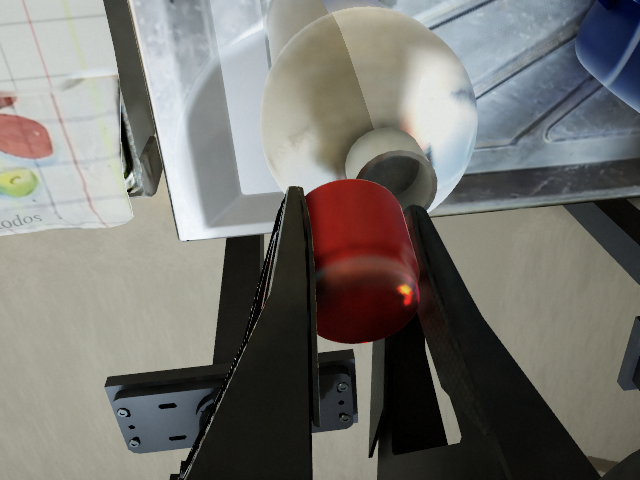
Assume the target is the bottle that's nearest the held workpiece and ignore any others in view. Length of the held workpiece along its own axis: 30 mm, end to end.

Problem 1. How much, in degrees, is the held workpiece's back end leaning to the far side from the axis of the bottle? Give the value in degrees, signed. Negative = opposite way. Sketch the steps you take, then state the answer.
If it were straight, the held workpiece would be seen about 30° from end-on
It's seen about 43° from end-on
Its back end leans 43 - 30 = 13° to the far side, so its leading end points to the near side
Answer: 13
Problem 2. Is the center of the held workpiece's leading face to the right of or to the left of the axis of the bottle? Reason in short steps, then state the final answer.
Leading end at [345, 220], bottle at [395, 190]
Gap along the axis ≈ 8.3 mm
Pushed straight on, it lands at [341, 204]
Its miss has a component of 55.5 px left
Scale that way ≈ 3.83 px/mm
Offset = 55.5 / 3.83 = 14.5 mm
Answer: left
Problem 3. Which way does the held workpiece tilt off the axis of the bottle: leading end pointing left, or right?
right
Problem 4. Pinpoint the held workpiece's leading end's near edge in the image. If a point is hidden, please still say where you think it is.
[328, 179]
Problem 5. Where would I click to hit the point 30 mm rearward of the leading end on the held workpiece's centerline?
[362, 314]
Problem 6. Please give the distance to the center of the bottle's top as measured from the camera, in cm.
14.8 cm
